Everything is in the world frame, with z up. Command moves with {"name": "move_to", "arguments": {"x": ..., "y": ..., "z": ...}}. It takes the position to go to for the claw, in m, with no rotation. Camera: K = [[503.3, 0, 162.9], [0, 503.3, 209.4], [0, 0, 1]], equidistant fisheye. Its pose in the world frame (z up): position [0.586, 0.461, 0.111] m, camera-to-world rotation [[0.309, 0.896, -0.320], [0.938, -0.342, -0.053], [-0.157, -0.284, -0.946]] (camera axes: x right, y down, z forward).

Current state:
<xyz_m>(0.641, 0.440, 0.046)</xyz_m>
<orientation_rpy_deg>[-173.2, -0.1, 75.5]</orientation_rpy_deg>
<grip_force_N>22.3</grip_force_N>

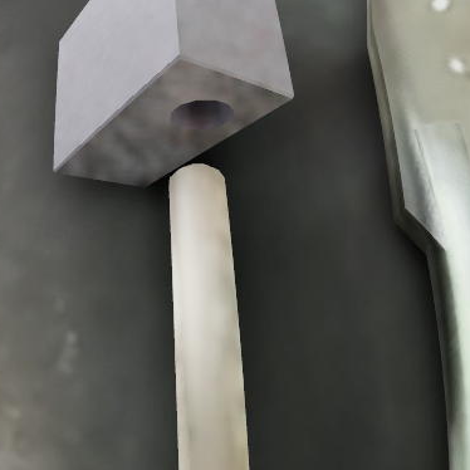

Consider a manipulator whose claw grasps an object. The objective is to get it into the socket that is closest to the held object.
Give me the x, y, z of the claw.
(0.641, 0.440, 0.046)

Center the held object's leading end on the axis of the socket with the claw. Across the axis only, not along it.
{"name": "move_to", "arguments": {"x": 0.642, "y": 0.442, "z": 0.053}}

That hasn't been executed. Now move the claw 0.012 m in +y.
{"name": "move_to", "arguments": {"x": 0.641, "y": 0.452, "z": 0.046}}
